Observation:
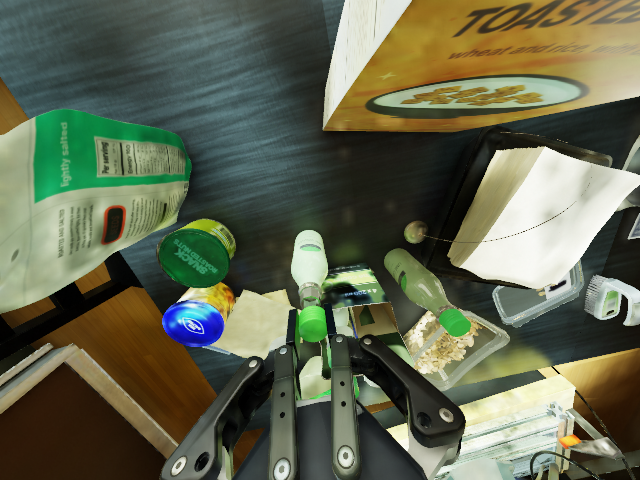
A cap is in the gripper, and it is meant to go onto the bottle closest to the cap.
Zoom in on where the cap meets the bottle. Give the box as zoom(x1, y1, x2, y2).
zoom(260, 260, 360, 360)
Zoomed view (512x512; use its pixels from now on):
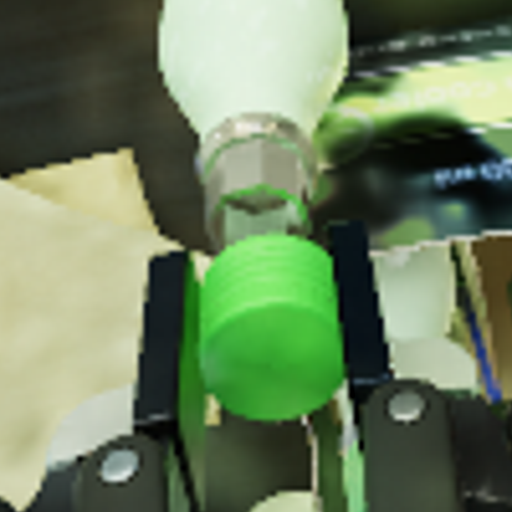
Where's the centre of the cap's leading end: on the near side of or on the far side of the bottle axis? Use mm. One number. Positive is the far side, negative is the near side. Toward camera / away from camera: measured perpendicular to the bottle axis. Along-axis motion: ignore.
+2.2
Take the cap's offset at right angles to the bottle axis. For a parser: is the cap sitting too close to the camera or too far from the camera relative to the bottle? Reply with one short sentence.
It is too far from the camera.
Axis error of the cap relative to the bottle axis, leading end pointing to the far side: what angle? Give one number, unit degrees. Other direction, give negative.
+1
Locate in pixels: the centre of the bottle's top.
(258, 228)
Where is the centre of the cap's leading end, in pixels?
(272, 287)
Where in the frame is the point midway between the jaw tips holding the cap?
(268, 283)
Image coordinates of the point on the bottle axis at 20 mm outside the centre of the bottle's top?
(260, 305)
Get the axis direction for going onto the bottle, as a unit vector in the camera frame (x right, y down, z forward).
[-0.06, -0.36, 0.93]
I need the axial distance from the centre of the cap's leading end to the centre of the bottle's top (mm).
13.5
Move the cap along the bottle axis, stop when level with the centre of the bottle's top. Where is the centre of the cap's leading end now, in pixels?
(270, 236)
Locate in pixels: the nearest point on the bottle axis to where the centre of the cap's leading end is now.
(259, 278)
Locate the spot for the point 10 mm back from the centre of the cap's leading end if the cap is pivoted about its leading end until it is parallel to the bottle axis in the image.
(273, 330)
